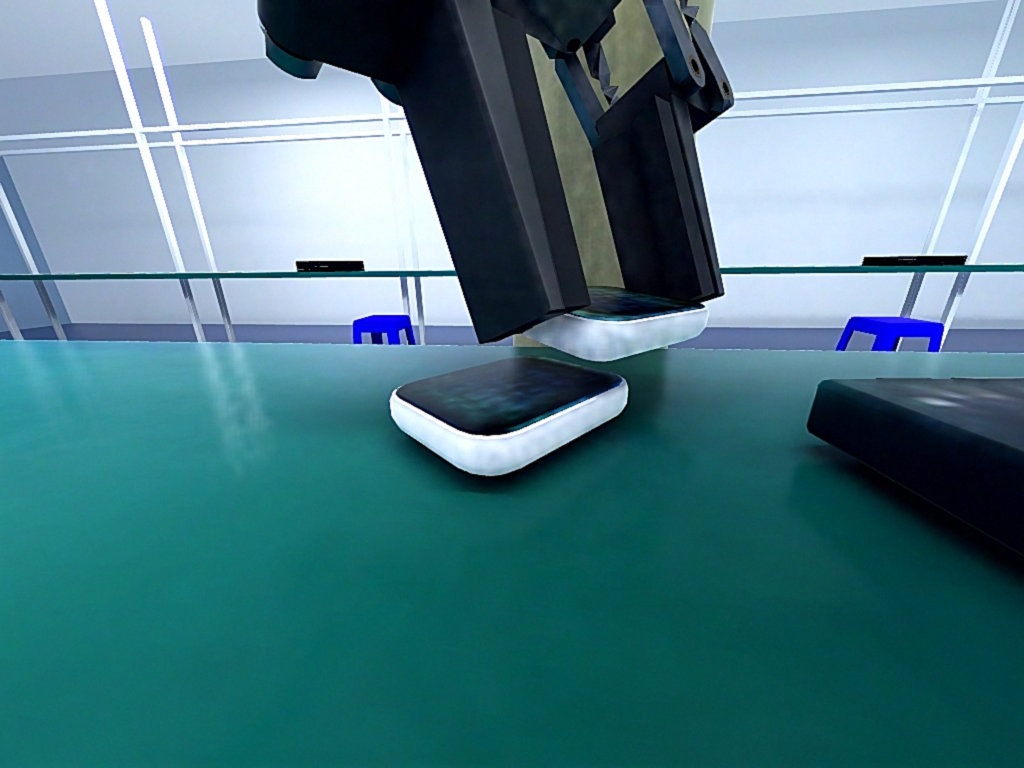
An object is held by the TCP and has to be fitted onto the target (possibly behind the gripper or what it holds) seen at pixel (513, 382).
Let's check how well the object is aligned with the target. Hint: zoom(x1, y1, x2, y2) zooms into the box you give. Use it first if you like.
zoom(300, 120, 820, 640)
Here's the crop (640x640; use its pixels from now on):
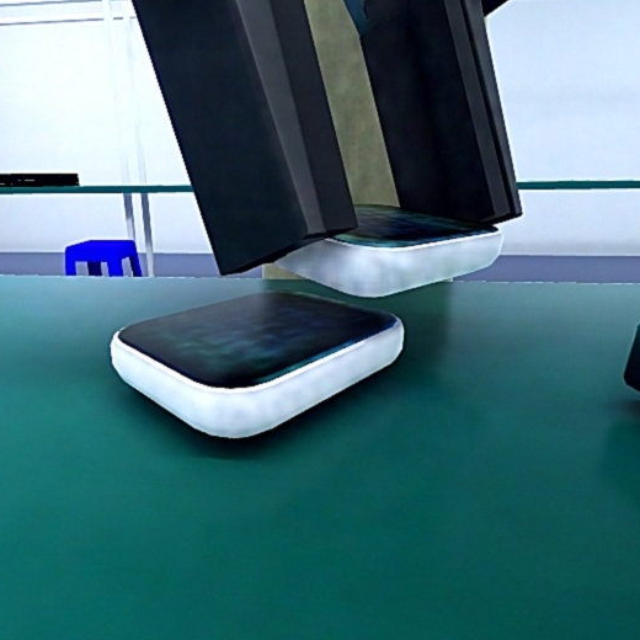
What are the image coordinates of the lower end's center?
(368, 269)
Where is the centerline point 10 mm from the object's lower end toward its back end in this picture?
(376, 222)
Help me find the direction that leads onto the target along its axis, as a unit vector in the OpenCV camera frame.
[0.01, 0.95, 0.32]
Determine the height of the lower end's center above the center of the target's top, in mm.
6.2
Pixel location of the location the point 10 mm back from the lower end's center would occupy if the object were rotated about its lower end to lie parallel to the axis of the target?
(371, 221)
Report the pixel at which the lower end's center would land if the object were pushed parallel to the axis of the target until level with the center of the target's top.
(366, 297)
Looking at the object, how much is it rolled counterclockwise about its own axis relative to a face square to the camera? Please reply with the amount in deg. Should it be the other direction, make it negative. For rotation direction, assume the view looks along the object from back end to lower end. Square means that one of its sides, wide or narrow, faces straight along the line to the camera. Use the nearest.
-36
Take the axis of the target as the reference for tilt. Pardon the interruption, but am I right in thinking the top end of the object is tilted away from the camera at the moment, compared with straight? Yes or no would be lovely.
No
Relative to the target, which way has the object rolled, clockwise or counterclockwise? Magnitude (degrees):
5° clockwise
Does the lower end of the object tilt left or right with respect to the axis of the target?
Left
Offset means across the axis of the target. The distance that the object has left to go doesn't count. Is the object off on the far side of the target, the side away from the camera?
Yes
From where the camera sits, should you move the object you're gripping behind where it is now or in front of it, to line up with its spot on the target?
In front
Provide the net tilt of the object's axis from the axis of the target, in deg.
6
